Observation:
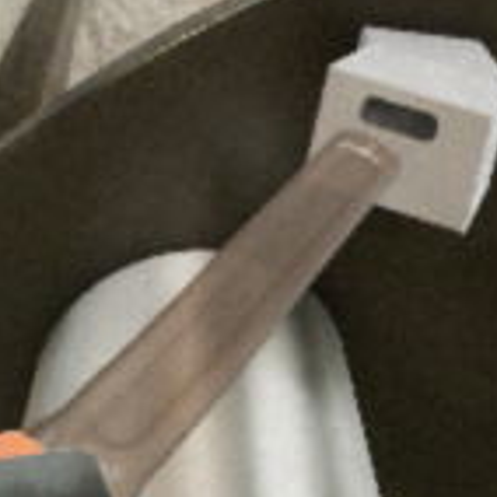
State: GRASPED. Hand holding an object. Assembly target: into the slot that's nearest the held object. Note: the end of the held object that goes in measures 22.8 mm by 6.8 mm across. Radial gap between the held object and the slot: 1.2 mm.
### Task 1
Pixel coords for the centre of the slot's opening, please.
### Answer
(398, 118)
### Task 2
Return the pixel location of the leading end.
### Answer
(374, 147)
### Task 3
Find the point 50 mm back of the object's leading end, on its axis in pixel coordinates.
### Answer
(326, 198)
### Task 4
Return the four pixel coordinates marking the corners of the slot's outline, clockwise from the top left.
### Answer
(364, 93), (440, 116), (433, 144), (357, 121)
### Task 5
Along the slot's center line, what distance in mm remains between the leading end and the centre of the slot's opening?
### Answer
Can't tell exactly from this far: probably 0 to 6 mm. A closer look would settle it.
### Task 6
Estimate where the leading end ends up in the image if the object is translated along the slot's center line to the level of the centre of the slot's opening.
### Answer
(376, 146)
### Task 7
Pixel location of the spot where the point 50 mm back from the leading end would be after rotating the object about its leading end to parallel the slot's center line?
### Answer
(324, 195)
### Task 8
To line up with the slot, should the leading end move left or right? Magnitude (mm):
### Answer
Right, 7.3 mm
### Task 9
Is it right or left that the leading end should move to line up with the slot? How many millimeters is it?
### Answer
Right, 7.3 mm
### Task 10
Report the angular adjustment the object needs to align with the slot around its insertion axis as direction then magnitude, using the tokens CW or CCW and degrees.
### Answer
CCW 13
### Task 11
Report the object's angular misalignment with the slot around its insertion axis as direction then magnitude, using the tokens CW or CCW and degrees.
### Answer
CW 13
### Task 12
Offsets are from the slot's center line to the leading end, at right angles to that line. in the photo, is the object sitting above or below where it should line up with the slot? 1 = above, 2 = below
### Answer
2
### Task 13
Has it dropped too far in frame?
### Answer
Yes
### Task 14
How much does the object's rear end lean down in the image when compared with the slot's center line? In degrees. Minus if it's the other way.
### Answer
1
